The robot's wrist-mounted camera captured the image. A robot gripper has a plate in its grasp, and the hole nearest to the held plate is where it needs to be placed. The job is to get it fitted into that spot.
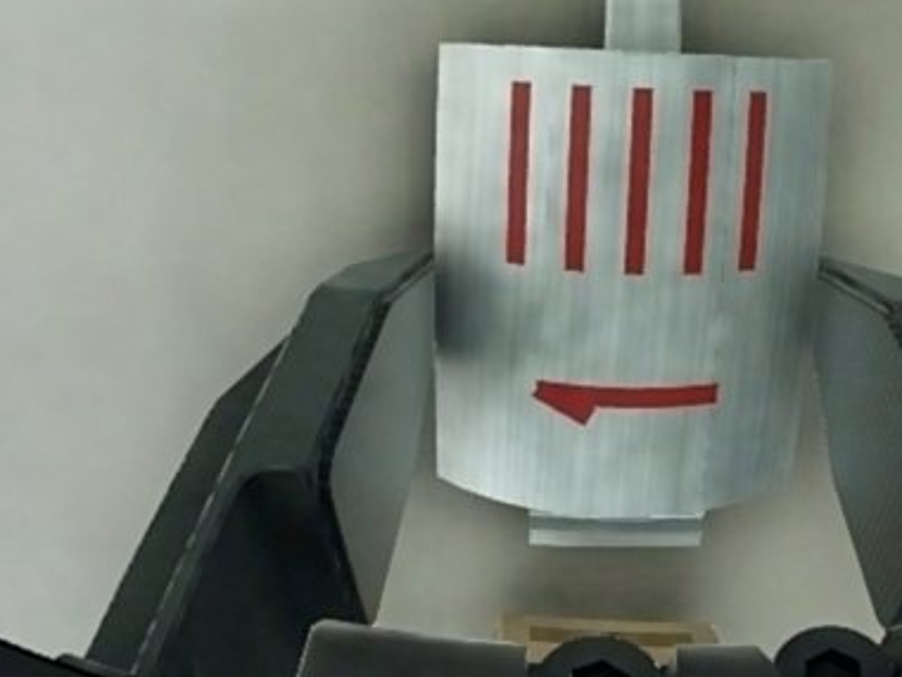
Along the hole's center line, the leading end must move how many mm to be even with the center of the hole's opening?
17 mm

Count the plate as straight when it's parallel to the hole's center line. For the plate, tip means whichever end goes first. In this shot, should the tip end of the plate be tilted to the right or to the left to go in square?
It should be tilted to the left.

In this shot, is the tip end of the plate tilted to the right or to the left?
It's tilted to the right.

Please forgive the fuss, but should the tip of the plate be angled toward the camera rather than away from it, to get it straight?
Yes

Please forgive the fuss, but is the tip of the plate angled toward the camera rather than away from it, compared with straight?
No

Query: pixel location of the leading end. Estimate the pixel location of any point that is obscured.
(614, 540)

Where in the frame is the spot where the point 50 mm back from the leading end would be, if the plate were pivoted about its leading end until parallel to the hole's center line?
(671, 199)

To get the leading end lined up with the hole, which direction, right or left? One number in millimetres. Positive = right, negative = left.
2

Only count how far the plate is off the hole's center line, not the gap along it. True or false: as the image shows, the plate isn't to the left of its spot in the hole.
False

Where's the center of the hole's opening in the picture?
(612, 638)

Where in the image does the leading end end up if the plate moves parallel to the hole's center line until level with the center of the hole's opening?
(596, 634)

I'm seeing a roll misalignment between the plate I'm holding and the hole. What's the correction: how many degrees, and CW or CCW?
4° CCW

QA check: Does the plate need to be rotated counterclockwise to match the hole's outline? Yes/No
Yes

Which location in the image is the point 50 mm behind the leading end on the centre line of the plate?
(634, 201)

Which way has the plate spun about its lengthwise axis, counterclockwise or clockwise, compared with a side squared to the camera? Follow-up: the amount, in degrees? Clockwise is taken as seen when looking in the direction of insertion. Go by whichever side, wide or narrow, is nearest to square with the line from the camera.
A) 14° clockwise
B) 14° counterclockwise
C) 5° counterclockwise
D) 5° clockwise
C
